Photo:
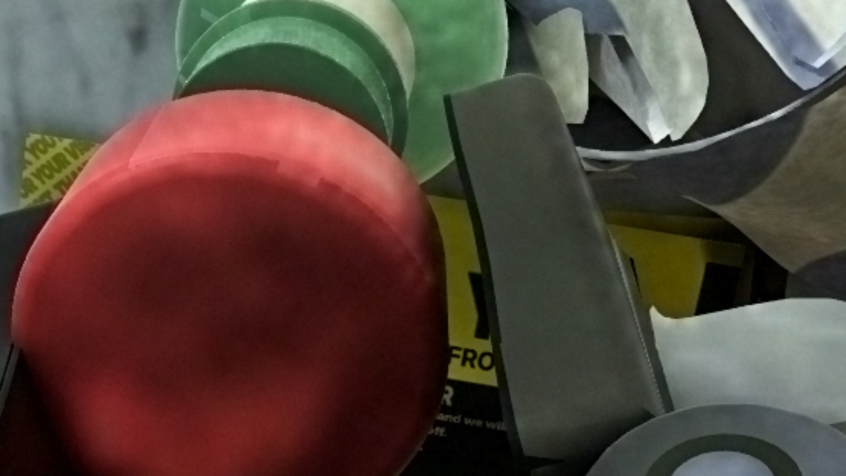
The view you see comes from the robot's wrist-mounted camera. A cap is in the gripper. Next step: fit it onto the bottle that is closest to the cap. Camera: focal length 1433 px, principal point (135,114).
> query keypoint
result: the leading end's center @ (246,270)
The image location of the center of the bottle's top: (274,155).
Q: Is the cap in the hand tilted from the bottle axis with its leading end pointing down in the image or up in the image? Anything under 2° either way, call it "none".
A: up
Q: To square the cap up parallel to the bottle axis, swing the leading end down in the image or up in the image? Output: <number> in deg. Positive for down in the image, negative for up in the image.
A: 7.1
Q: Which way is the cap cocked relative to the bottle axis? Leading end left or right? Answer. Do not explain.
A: right
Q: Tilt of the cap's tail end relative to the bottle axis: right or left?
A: left
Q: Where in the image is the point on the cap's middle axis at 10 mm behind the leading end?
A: (228,336)
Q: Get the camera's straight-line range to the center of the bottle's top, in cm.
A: 13.2 cm
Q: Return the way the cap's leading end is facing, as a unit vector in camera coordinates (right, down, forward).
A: [0.18, -0.30, 0.94]
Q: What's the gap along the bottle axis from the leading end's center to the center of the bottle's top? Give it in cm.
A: Hard to tell from nearly end-on: roughly 2.70 to 4.10 cm. A side view would settle it.
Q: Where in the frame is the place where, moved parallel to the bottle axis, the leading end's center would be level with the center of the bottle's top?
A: (278,158)
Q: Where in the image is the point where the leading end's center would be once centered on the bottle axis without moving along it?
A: (241,267)
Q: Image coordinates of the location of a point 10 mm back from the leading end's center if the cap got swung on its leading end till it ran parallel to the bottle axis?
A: (233,318)
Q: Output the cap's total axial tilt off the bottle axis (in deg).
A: 7.3°
